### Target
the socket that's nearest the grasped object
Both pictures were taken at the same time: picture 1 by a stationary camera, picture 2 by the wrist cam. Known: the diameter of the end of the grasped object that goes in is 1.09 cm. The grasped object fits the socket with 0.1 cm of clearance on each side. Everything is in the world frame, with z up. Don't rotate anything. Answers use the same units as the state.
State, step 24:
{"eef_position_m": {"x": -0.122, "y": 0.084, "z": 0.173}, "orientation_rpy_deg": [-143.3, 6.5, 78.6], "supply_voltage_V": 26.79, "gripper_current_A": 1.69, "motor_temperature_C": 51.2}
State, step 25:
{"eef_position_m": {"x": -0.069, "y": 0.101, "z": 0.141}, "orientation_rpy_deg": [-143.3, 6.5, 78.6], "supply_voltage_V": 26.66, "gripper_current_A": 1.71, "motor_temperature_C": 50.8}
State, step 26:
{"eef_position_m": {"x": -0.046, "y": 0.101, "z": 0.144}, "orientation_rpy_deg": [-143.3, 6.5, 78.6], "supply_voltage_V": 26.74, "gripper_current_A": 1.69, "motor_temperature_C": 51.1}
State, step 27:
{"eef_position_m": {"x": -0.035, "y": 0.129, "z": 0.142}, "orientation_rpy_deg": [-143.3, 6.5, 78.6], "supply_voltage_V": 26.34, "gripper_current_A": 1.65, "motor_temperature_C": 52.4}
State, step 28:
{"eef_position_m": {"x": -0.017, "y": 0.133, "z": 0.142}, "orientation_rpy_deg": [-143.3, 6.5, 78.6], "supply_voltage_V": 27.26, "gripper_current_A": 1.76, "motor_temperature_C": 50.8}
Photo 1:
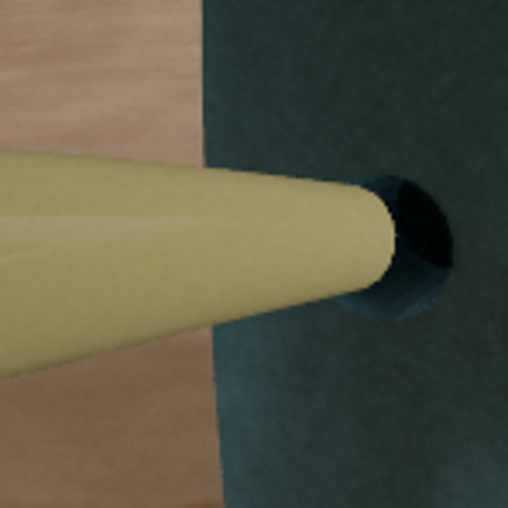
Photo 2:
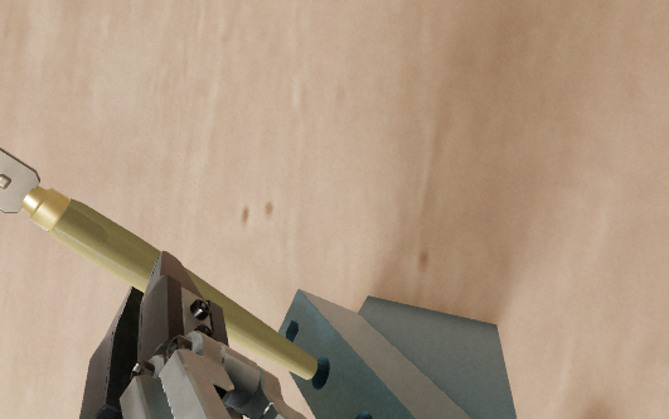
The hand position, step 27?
{"x": -0.035, "y": 0.129, "z": 0.142}

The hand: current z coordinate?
0.142

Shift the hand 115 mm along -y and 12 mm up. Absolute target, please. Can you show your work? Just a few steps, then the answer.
Now at {"x": -0.017, "y": 0.133, "z": 0.142}
Move by {"x": 0.000, "y": -0.115, "z": 0.012}
x: -0.017 + 0.000 = -0.017
y: 0.133 - 0.115 = 0.018
z: 0.142 + 0.012 = 0.154
Answer: {"x": -0.017, "y": 0.018, "z": 0.154}

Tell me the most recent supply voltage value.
27.26 V
